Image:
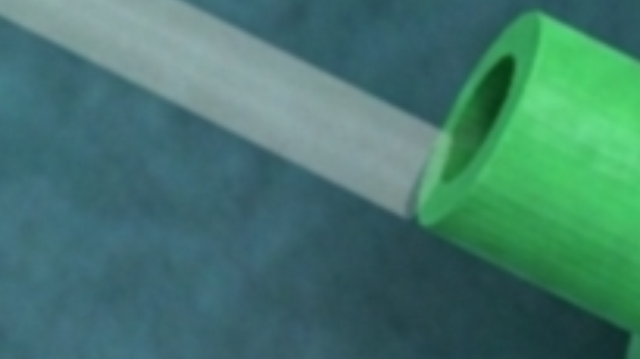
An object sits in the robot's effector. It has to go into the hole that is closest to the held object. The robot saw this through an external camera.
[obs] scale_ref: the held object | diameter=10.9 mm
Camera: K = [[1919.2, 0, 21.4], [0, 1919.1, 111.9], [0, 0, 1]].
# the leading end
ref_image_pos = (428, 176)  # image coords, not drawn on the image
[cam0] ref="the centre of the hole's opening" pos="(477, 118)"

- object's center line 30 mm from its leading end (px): (196, 60)
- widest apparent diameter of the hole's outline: 145 px
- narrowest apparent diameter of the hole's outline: 34 px
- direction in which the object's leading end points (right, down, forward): [0.89, 0.45, 0.02]
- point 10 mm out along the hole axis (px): (399, 79)
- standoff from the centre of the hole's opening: 1.5 mm
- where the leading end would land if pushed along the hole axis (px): (439, 182)
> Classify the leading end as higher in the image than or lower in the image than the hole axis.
lower
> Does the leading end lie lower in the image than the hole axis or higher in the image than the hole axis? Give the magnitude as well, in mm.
lower, 8.5 mm
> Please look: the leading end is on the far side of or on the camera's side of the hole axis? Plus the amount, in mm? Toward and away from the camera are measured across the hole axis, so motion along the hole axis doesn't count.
far side, 1.6 mm
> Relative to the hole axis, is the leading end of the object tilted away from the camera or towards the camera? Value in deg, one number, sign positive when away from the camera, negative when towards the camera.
0
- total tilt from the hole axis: 0°
